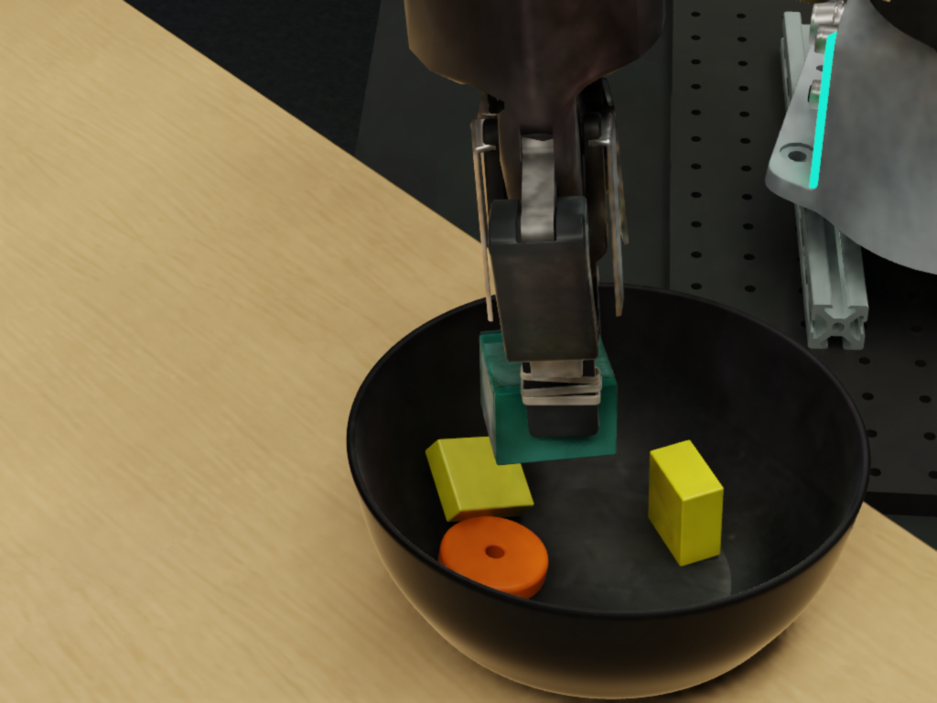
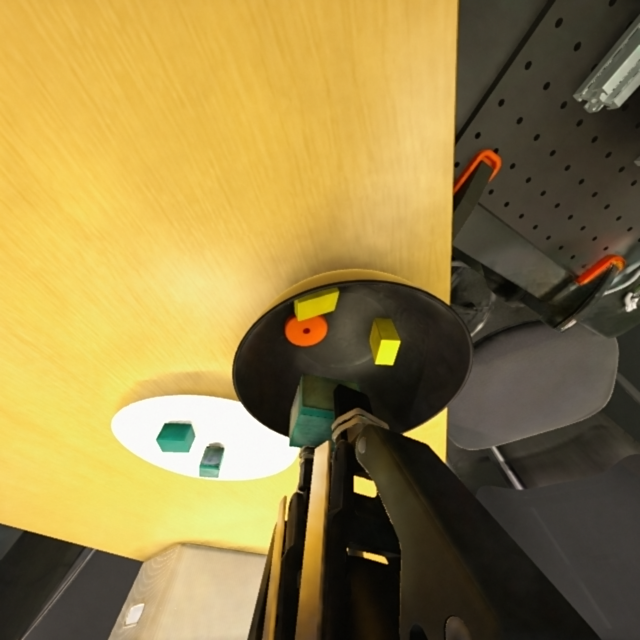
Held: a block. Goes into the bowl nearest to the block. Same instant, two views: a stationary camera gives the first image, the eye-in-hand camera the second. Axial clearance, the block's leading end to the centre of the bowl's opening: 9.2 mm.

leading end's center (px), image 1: (547, 429)
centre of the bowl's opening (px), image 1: (607, 435)
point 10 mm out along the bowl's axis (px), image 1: (609, 412)
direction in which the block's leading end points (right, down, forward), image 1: [0.02, 0.86, 0.52]
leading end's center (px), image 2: (323, 397)
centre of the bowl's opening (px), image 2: (352, 386)
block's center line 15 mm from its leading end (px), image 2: (324, 415)
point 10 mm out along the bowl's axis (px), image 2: (354, 398)
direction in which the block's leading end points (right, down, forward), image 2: [-0.06, -0.47, 0.88]
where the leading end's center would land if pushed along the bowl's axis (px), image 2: (322, 386)
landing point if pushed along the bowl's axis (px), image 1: (546, 451)

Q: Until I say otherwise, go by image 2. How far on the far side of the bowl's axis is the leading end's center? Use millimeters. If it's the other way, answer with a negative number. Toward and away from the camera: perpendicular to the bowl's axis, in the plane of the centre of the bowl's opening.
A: -3.5

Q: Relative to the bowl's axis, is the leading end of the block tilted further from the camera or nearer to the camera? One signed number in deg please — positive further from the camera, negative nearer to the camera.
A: 7

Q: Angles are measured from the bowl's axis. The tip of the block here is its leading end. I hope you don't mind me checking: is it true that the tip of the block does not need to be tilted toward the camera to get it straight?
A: No

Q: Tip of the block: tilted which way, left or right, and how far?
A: 2° to the left

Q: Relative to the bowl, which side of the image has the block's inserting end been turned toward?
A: Left

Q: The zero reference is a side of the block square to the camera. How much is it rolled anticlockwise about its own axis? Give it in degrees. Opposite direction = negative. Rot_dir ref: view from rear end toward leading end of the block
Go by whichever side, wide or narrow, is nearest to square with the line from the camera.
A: -20

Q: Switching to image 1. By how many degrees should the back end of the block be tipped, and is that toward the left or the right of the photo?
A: 2°, toward the right.

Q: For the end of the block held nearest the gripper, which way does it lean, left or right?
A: left
